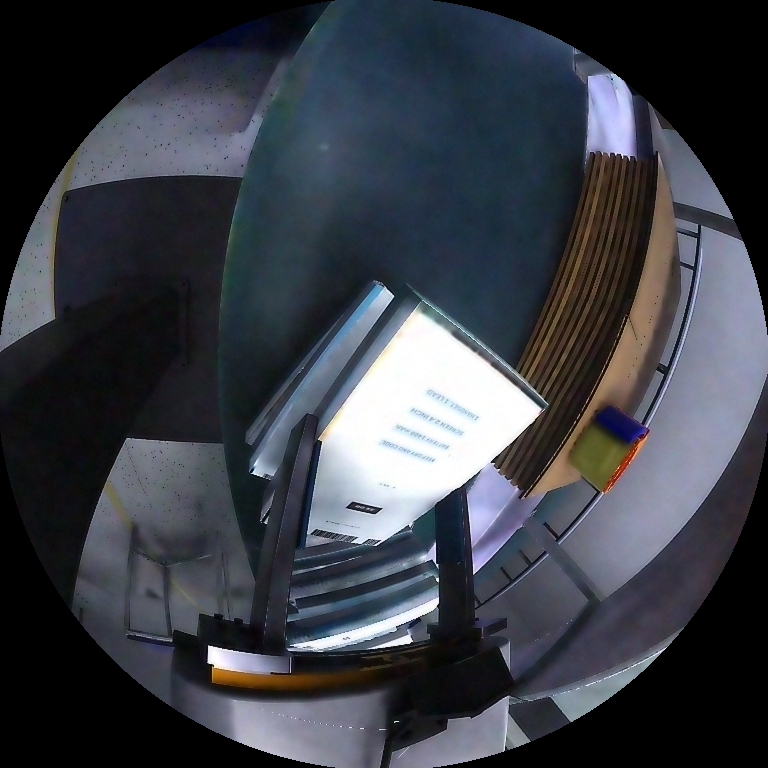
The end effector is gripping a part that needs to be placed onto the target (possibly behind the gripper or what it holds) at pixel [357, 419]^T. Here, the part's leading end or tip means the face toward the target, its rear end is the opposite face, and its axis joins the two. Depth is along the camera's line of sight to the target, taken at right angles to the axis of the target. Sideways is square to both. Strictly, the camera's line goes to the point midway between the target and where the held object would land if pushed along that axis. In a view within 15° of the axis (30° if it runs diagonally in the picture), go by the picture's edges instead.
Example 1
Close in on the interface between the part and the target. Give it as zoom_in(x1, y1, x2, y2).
zoom_in(170, 190, 580, 600)
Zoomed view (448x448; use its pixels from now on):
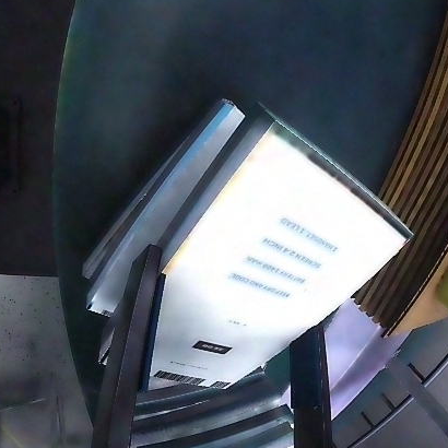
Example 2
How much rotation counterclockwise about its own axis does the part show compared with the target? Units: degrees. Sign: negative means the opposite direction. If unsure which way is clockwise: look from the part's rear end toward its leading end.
+8.3
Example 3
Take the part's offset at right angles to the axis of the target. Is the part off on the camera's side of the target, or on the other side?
the camera's side
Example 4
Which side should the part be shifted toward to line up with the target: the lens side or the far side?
the far side
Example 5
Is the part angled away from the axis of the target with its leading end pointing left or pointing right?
Right
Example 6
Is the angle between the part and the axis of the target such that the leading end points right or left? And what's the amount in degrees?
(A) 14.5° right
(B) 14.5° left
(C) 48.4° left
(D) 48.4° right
A
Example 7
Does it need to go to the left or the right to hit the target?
left
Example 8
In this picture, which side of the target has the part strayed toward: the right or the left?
It has strayed toward the right.
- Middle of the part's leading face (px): (232, 279)
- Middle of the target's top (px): (204, 250)
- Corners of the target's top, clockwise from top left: (234, 105), (321, 189), (188, 340), (85, 309)
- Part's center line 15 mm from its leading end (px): (236, 302)
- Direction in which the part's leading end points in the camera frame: [-0.15, -0.56, 0.82]
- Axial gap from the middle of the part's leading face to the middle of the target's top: 38.8 mm
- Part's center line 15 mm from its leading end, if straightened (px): (244, 299)
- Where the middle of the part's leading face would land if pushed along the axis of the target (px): (208, 239)
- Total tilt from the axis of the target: 14.5°
